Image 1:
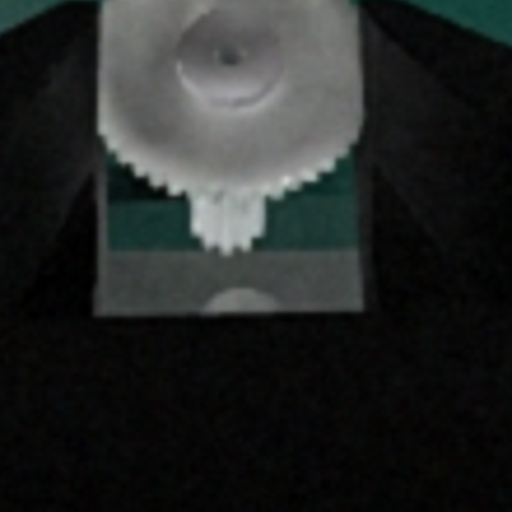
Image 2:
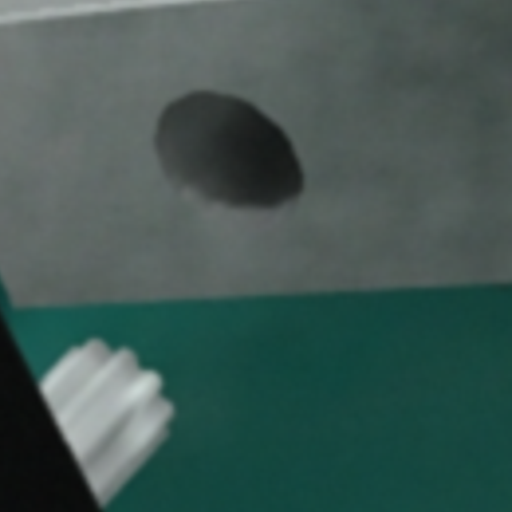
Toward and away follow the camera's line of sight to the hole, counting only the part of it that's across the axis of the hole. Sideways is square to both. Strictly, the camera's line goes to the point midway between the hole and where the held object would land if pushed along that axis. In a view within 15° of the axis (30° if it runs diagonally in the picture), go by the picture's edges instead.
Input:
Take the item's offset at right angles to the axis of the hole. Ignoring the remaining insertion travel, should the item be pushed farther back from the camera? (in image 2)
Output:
No.
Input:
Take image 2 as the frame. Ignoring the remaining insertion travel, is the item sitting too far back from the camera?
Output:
Yes.
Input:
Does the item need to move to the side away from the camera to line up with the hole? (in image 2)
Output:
No
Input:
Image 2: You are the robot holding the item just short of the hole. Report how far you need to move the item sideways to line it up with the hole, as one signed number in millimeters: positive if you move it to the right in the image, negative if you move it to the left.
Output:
-3.1 mm
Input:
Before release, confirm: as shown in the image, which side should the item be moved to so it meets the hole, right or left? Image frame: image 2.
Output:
Left
